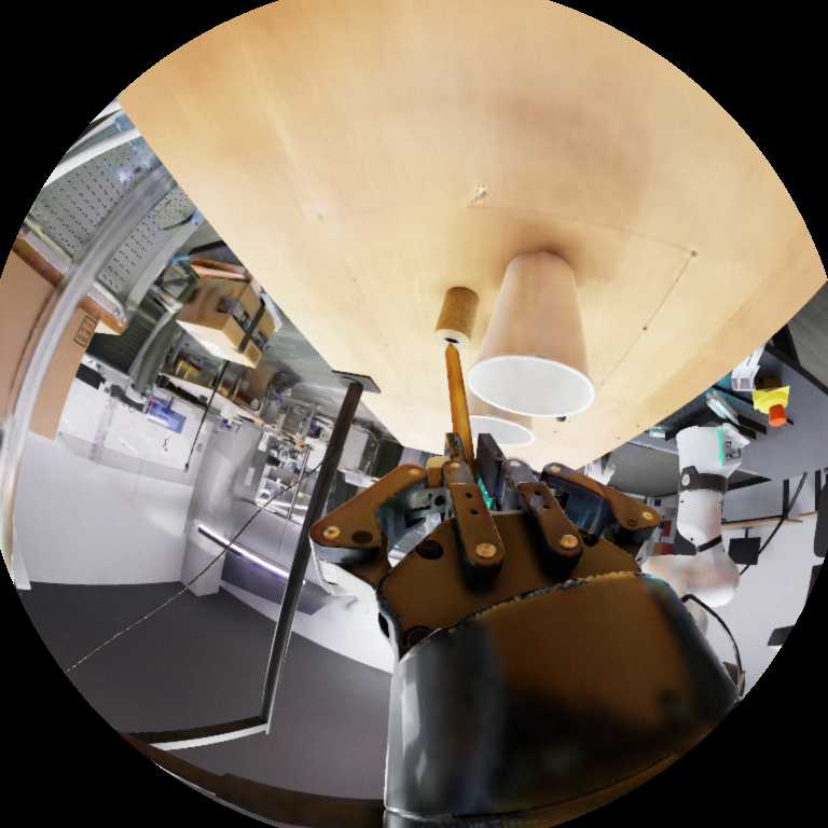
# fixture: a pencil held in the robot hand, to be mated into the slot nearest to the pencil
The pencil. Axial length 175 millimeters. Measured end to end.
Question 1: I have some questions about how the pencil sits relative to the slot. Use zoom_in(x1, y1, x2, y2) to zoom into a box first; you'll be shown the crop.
zoom_in(390, 290, 500, 400)
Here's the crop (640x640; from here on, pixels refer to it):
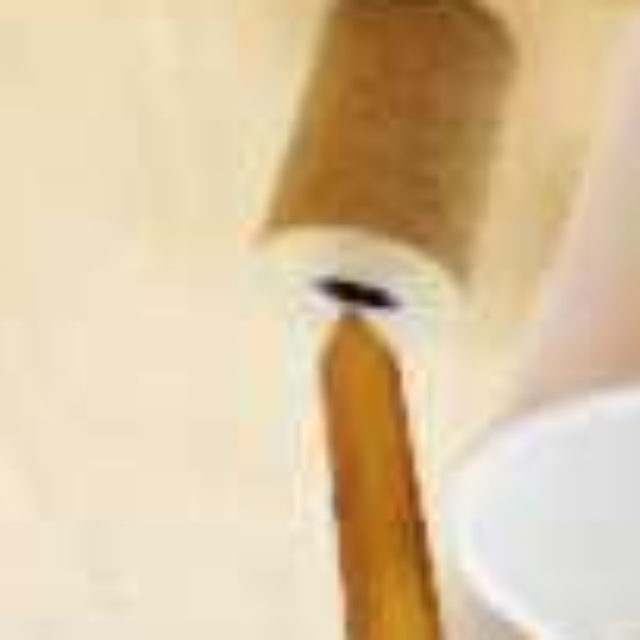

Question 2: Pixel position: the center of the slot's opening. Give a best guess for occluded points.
(357,293)

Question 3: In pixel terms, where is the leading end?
(349,301)

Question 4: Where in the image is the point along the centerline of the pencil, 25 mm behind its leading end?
(363,395)

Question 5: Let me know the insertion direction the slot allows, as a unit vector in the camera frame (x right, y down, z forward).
[0.27, -0.92, 0.28]

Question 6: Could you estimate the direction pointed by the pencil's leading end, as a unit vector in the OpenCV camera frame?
[0.02, -0.73, 0.69]

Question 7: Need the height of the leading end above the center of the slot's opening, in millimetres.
3.5

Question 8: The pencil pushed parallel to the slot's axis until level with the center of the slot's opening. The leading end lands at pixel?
(354,282)

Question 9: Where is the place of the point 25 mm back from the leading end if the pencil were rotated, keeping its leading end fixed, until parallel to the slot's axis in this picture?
(313,439)

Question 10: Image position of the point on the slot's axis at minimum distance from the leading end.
(352,312)

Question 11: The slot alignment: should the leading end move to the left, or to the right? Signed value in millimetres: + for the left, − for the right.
-0.8

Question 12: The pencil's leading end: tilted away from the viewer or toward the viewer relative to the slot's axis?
Away

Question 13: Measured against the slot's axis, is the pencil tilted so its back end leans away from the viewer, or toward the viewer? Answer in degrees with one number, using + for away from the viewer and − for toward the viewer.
-27

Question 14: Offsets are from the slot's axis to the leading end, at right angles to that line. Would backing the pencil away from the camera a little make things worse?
No

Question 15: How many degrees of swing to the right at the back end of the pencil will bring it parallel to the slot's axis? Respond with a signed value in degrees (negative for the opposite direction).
-12

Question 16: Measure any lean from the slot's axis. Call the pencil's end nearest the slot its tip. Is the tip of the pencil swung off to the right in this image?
No.
